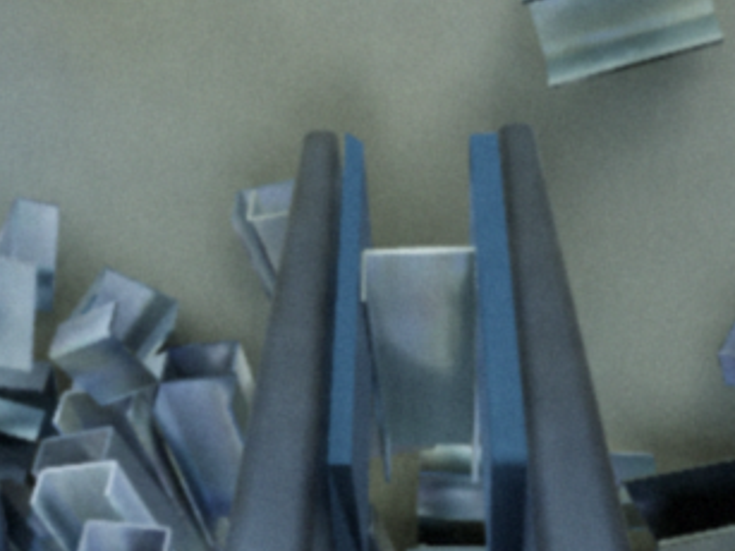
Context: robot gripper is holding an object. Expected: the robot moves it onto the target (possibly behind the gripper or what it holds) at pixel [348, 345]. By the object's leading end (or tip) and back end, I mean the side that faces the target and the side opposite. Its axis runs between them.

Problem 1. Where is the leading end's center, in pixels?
(425, 358)
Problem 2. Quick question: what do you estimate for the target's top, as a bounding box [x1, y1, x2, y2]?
[243, 202, 436, 460]
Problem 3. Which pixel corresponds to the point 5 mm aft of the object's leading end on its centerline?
(426, 396)
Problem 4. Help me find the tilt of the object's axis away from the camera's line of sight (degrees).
63°
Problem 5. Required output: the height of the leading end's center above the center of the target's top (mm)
11.0 mm
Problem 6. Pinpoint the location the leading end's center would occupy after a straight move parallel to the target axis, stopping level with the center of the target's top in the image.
(426, 295)
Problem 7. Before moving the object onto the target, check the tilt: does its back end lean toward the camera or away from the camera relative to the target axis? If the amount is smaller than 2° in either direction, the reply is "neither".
Away
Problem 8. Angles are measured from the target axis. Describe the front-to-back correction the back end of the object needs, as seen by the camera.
Leaning toward the camera
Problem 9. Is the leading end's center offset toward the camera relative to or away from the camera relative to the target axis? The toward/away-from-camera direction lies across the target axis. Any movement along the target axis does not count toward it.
Toward
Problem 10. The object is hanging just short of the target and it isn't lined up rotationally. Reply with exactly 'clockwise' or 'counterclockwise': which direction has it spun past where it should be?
clockwise
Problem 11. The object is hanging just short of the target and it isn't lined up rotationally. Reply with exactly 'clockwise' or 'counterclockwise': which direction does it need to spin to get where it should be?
counterclockwise
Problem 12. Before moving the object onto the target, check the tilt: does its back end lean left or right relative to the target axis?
Right
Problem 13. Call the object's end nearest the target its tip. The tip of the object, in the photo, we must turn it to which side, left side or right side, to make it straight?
right
